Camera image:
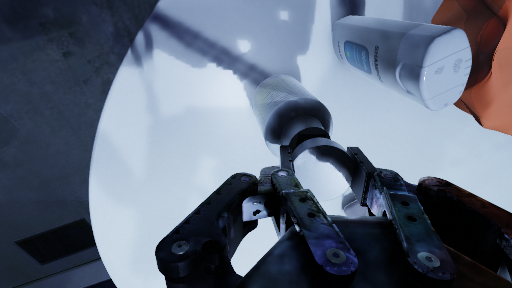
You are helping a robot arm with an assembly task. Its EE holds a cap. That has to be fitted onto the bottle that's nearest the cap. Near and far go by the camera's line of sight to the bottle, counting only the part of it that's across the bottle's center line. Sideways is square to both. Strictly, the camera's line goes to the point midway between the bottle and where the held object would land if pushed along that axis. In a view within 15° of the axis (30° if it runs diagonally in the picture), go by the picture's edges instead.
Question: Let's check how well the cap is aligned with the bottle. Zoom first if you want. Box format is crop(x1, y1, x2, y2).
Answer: crop(260, 110, 360, 210)
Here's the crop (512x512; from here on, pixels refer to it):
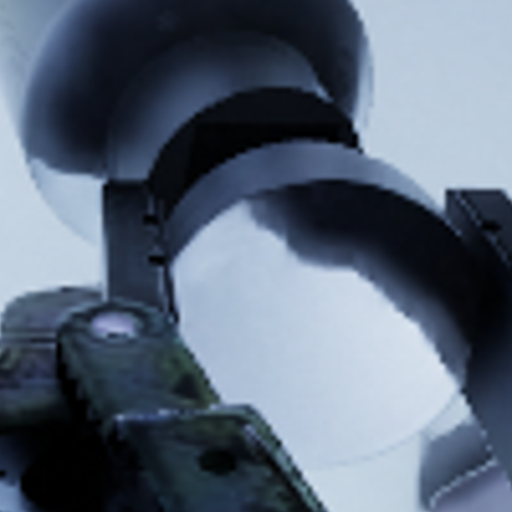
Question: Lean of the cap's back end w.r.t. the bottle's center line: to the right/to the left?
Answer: left
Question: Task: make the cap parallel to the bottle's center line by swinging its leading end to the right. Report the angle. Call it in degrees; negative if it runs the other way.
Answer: -6
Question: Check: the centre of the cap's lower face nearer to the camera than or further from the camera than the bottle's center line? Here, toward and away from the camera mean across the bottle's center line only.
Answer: further
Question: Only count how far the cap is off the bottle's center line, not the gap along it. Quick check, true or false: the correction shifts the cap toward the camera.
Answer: True
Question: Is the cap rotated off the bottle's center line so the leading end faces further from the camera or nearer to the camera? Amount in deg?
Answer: further, 14 degrees
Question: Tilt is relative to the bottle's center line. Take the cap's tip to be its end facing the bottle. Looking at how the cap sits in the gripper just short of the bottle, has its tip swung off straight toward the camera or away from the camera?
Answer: Its tip has swung 14° away from the camera.
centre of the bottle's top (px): [254, 190]
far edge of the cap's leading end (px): [359, 373]
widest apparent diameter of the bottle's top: 236 px
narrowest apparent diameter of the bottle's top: 185 px
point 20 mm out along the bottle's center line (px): [309, 271]
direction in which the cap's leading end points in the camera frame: [0.06, -0.37, 0.93]
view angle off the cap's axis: 28 degrees
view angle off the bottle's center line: 38 degrees
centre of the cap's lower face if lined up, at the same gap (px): [292, 246]
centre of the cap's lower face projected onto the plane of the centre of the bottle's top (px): [256, 214]
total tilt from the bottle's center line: 16 degrees
